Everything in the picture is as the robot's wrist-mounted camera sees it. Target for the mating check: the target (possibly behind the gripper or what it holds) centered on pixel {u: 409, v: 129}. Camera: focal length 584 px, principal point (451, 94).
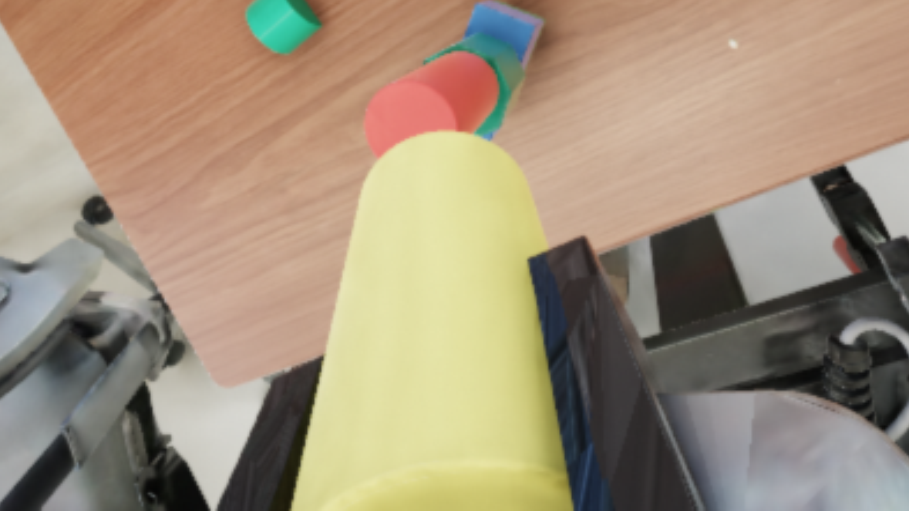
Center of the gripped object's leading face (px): (445, 208)
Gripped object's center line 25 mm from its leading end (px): (451, 303)
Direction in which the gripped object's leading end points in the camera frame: [-0.04, -0.33, 0.94]
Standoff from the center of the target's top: 66 mm
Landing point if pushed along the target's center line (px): (513, 115)
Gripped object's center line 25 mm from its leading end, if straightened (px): (392, 281)
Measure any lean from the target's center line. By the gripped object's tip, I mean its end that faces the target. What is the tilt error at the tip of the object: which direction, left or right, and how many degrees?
Left, 18°
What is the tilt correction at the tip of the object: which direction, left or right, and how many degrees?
Right, 18°
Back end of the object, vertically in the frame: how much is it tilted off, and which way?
6°, down
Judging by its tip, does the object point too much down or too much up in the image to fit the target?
up
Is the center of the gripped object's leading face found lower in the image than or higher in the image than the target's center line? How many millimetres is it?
7 mm higher
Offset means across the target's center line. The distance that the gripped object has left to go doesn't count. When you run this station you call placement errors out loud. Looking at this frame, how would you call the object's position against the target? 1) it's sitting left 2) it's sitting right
2
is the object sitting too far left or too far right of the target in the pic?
too far right
